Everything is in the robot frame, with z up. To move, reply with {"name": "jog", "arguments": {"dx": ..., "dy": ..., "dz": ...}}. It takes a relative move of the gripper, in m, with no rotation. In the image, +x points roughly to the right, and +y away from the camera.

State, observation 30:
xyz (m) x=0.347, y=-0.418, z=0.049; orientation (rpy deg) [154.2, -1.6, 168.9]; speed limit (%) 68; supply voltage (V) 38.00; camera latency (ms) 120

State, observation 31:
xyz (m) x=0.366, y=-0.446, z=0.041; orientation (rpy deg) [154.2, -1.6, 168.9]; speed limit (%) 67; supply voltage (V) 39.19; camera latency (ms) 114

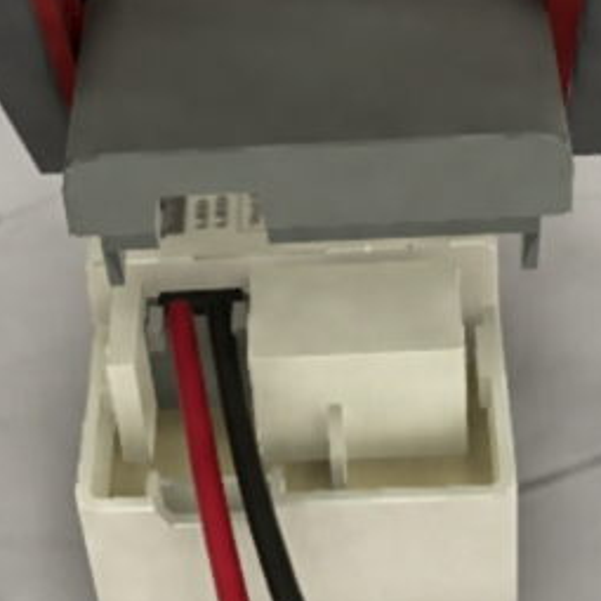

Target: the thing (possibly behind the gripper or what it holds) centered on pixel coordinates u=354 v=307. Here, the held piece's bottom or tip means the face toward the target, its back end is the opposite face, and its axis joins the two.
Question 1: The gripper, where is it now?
x=0.366, y=-0.446, z=0.041

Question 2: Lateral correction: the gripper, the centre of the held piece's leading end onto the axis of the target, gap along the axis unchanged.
{"name": "jog", "arguments": {"dx": 0.003, "dy": 0.003, "dz": 0.000}}
